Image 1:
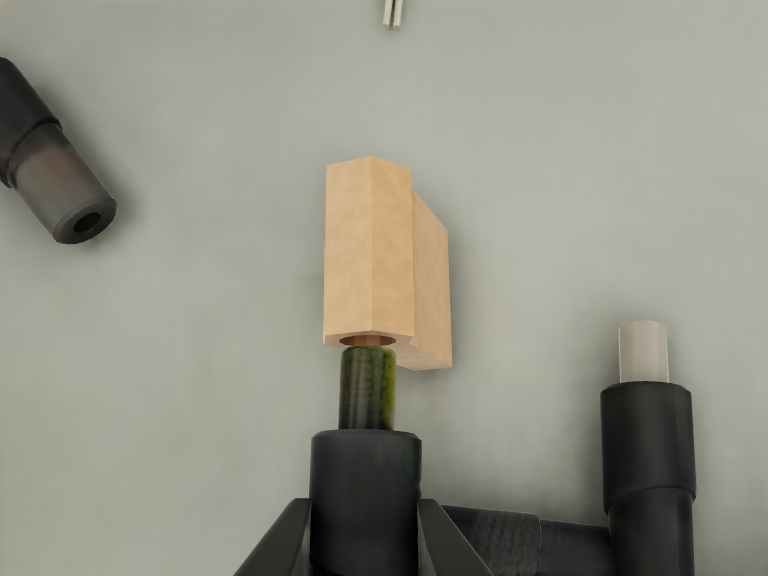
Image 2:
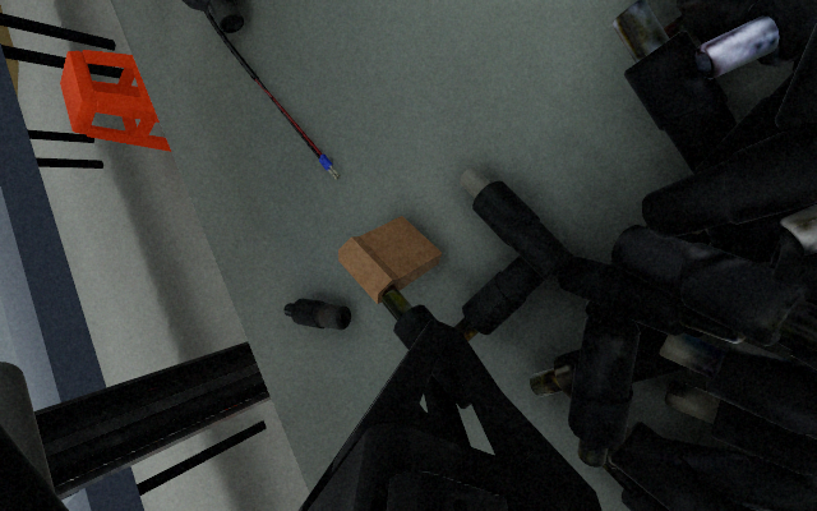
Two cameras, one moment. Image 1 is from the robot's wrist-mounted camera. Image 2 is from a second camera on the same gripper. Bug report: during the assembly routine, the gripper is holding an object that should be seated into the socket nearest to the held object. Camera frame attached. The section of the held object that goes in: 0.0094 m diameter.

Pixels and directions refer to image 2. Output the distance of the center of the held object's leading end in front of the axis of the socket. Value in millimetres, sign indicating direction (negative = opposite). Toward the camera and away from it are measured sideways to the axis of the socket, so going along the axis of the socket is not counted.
2.5
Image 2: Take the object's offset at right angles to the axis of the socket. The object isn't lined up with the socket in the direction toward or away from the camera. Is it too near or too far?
Too near
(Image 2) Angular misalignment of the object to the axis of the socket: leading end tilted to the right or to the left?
Right
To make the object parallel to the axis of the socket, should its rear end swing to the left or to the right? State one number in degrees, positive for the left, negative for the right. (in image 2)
-2
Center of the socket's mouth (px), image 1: x=367, y=341
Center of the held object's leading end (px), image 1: x=368, y=350
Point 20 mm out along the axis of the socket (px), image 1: x=368, y=459
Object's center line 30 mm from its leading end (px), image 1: x=364, y=540
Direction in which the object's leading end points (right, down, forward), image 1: [0.02, -0.95, 0.30]
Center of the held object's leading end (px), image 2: x=389, y=295
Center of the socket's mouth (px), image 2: x=390, y=290
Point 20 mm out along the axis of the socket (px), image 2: x=419, y=321
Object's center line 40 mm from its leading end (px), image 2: x=447, y=364
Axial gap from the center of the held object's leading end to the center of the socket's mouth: 2.3 mm
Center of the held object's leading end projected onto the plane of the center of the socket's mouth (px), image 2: x=386, y=291
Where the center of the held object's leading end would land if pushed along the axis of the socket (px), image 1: x=368, y=337
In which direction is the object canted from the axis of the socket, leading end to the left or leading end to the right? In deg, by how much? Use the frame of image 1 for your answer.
Right, 2 deg
